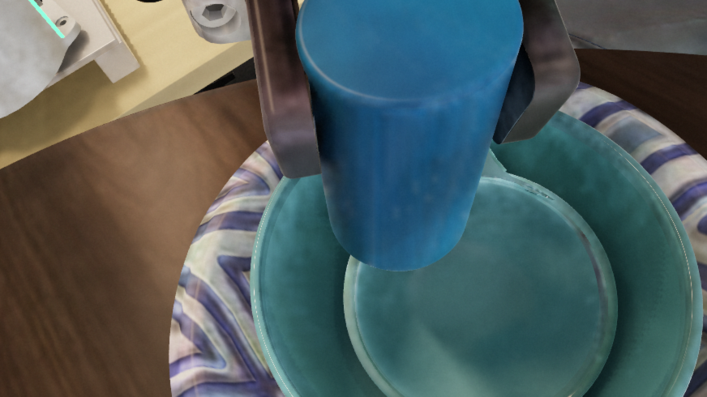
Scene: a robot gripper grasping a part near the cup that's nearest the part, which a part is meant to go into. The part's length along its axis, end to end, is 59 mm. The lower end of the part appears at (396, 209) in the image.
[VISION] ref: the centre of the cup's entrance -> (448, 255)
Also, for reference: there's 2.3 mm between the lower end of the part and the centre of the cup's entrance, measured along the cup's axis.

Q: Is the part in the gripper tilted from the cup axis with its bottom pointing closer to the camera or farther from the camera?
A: farther
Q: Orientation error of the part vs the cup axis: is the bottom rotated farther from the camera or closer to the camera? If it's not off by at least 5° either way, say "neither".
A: neither
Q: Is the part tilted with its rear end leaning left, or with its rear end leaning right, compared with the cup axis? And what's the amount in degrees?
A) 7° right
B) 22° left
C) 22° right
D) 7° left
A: A
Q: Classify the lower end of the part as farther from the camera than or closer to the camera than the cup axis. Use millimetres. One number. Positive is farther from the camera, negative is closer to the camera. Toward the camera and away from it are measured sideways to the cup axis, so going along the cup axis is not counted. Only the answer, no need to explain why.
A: 11.6
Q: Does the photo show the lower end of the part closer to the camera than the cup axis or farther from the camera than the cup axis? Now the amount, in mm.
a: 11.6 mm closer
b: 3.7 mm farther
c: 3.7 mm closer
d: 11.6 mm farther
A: d
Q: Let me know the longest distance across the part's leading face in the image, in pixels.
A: 138
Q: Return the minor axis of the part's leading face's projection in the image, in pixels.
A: 121
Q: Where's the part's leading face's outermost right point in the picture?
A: (465, 203)
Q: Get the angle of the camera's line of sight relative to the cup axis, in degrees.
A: 23
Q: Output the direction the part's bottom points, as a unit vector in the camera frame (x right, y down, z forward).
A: [0.14, 0.51, 0.85]
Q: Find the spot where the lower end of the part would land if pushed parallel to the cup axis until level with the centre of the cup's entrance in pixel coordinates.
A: (397, 213)
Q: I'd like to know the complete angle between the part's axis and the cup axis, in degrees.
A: 7
